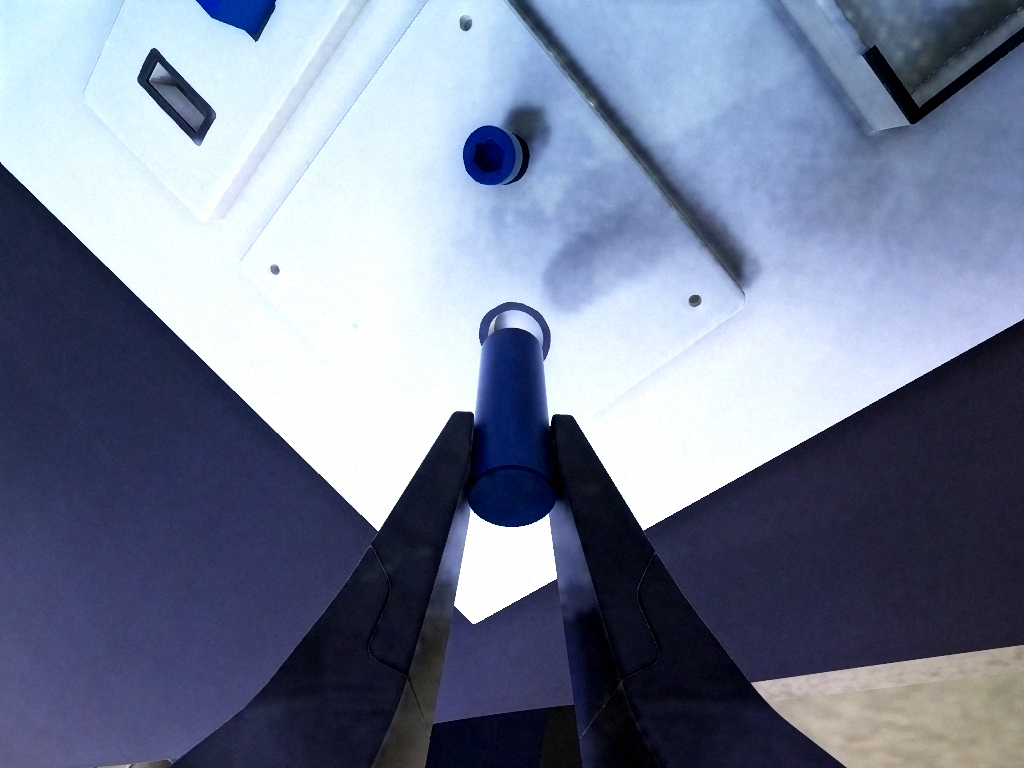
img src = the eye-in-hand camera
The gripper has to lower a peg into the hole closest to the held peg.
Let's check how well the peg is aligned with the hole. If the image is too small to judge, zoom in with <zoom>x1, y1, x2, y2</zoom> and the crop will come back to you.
<zoom>310, 210, 640, 540</zoom>
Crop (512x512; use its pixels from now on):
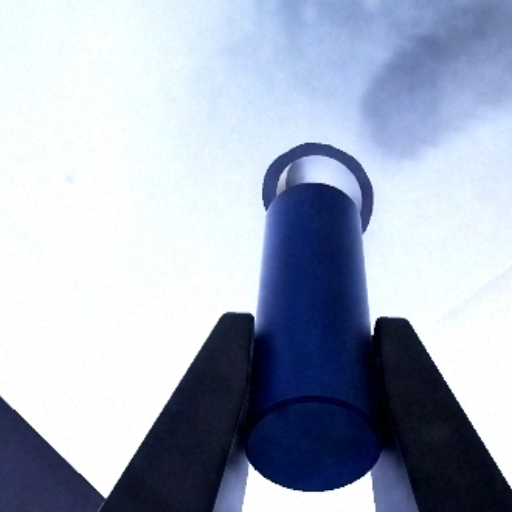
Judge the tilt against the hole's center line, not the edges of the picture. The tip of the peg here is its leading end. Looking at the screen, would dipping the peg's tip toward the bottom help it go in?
Yes
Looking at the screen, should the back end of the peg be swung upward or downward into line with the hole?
upward
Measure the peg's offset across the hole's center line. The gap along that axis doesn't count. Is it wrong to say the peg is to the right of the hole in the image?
No
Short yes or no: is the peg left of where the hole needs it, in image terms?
No
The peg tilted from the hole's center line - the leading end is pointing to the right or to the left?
left
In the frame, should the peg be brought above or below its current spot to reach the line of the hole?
Below
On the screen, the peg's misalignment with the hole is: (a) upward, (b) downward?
(a) upward
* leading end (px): (312, 223)
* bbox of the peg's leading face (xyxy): [264, 180, 360, 262]
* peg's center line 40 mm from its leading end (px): (310, 391)
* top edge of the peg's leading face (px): (312, 180)
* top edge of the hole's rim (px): (318, 155)
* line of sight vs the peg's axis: 32°
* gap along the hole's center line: 21 mm
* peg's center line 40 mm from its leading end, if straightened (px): (238, 329)
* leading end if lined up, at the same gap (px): (291, 235)
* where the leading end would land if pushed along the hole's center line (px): (337, 188)
